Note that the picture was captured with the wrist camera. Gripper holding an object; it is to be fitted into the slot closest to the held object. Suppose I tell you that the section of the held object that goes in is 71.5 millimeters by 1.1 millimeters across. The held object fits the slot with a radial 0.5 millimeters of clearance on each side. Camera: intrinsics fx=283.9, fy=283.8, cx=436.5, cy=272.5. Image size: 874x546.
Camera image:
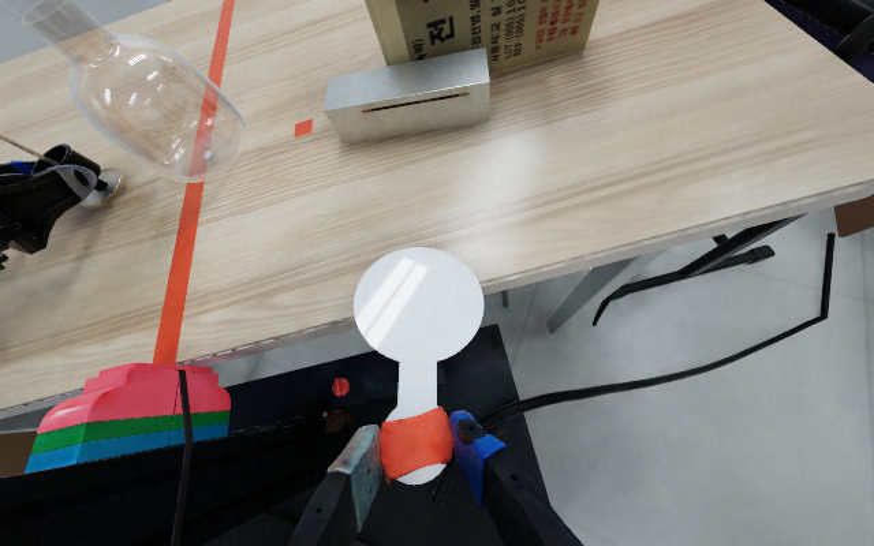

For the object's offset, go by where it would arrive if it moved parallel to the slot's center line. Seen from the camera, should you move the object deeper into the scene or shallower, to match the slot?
Deeper
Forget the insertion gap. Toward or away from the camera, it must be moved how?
Away from the camera
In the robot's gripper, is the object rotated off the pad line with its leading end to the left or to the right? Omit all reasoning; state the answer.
Right
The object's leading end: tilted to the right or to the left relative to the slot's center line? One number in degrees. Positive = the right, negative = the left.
0
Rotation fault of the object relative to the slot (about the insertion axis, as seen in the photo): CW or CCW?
CW
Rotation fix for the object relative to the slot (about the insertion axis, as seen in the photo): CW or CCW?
CCW
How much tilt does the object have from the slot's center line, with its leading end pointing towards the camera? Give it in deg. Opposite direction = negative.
-11
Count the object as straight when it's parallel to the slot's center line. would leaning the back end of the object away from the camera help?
yes
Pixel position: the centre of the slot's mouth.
x=413, y=103
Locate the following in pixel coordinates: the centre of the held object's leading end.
x=420, y=247
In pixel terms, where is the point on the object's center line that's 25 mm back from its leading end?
x=419, y=281
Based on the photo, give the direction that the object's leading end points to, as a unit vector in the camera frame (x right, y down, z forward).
[-0.01, -0.84, 0.54]
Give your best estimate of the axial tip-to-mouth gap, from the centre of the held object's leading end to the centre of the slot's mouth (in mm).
130.6
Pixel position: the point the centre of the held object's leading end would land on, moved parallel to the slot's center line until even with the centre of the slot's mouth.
x=423, y=101
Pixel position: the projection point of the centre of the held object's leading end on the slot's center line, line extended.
x=408, y=248
